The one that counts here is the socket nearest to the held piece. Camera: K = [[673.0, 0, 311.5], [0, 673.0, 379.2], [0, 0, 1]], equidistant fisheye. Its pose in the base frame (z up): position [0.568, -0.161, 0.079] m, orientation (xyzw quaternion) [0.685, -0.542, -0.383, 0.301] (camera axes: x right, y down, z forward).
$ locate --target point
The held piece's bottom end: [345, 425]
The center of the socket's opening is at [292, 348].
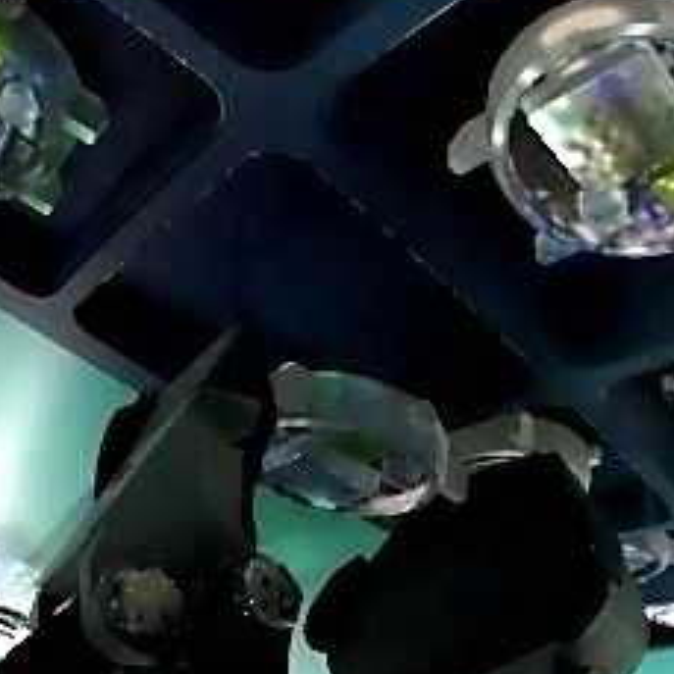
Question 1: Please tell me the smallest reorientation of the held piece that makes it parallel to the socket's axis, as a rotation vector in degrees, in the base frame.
[0, 0, 0]

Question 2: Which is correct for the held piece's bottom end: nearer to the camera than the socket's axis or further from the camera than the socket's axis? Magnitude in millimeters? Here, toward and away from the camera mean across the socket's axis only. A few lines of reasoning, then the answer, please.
Leading end at [345, 425], socket at [292, 348]
Gap along the axis ≈ 7.2 mm
Pushed straight in, it lands at [351, 391]
Its miss has a component of 28.6 px further from the camera
Scale that way ≈ 3.07 px/mm
Offset = 28.6 / 3.07 = 9.3 mm
=> 9.3 mm further

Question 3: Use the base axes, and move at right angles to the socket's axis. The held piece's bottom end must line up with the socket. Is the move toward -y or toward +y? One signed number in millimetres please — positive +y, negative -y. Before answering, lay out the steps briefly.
Move to the right ≈ -11.9 mm, along [0.01, -1.00, 0.00]
Move further from the camera ≈ -9.3 mm, along [-1.00, -0.01, 0.00]
y: -11.9 × -1.0 + -9.3 × -0.01 = 12.0 mm
=> 12.0

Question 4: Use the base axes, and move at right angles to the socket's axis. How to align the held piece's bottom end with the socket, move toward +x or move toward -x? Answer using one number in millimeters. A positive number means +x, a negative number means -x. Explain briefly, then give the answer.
Move to the right ≈ -11.9 mm, along [0.01, -1.00, 0.00]
Move further from the camera ≈ -9.3 mm, along [-1.00, -0.01, 0.00]
x: -11.9 × 0.01 + -9.3 × -1.0 = 9.2 mm
=> 9.2

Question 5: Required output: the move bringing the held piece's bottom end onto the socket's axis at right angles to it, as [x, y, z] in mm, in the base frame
[9.2, 12.0, 0.0]
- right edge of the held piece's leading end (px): [443, 447]
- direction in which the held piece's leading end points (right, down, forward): [0.20, -0.82, 0.53]
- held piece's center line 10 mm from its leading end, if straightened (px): [334, 475]
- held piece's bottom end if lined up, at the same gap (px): [282, 383]
